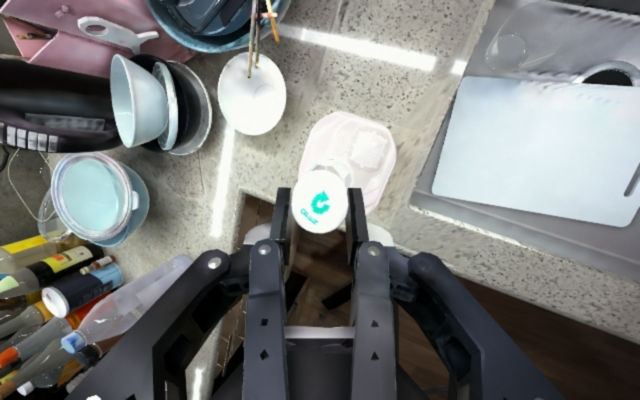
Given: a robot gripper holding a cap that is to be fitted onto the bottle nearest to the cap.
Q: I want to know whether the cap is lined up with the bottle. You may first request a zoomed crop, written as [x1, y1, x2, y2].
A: [280, 160, 380, 260]
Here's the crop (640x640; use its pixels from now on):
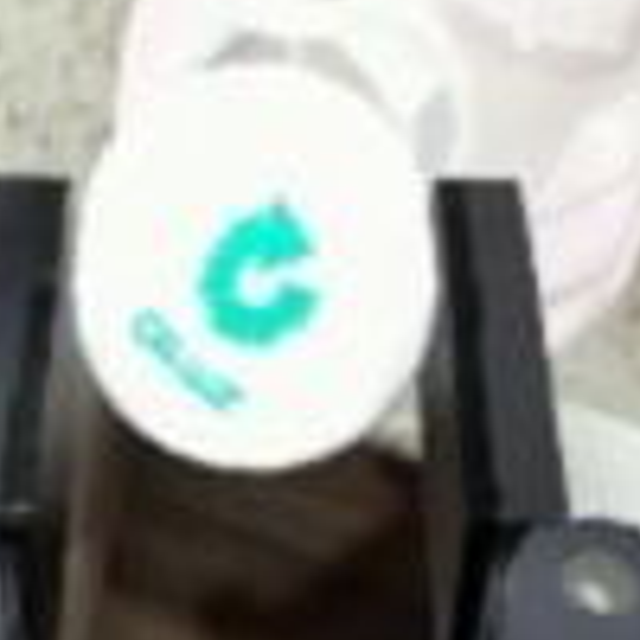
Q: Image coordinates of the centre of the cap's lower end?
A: (257, 236)
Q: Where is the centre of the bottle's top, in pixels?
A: (283, 152)
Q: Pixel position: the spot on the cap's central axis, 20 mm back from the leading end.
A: (259, 290)
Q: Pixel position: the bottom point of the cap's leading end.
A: (257, 400)
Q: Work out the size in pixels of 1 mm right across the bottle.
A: 9.8
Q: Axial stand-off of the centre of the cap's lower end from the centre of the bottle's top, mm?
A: 8 mm
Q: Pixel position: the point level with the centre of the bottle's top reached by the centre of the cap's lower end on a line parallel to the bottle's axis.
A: (278, 217)
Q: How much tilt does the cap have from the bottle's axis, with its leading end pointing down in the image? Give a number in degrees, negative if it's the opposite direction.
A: 2
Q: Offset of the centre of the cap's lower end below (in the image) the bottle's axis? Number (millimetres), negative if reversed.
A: 7
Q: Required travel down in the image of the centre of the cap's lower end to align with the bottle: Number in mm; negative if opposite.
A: -7
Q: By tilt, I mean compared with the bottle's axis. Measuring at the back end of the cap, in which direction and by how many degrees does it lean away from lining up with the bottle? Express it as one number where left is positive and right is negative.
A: -17°
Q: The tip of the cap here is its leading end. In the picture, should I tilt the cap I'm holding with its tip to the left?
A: No
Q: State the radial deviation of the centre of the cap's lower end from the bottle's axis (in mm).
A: 7 mm
